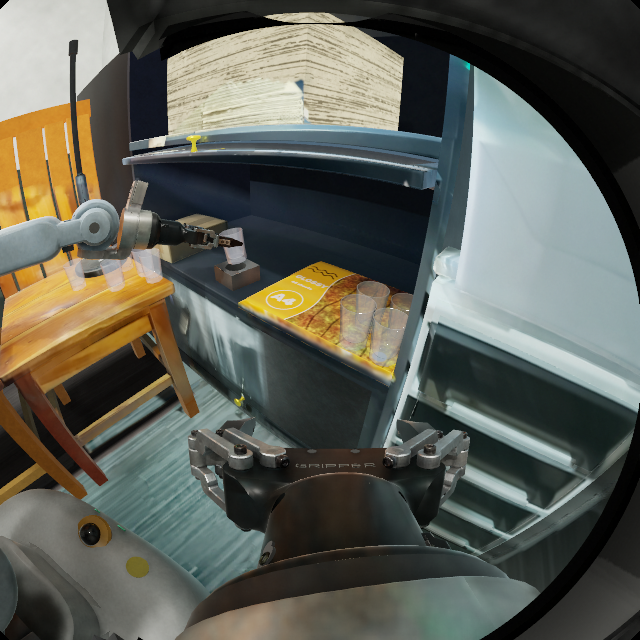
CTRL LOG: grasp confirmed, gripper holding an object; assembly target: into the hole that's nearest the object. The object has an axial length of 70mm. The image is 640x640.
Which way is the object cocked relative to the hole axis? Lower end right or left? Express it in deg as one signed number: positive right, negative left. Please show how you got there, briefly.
Lower end at (237, 261)
50 mm back along its center line: (232, 240)
If it were straight, that would be at (236, 239)
The difference has a component of 3.4 px left
At about 0.46 px/mm, that's 3.4 / 0.46 = 7.4 mm
Its back end leans asin(7.4 / 50) = 9° that way, so its lower end points right
Answer: 9
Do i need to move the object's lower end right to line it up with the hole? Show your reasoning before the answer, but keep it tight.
Lower end at (237, 261), hole at (235, 266)
Gap along the axis ≈ 3.1 mm
Pushed straight in, it lands at (237, 262)
Its miss has a component of 2.3 px right
Scale that way ≈ 0.45 px/mm
Offset = 2.3 / 0.45 = 5.1 mm
Answer: No
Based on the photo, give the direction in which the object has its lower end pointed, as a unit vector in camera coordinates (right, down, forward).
[0.11, 0.82, 0.56]
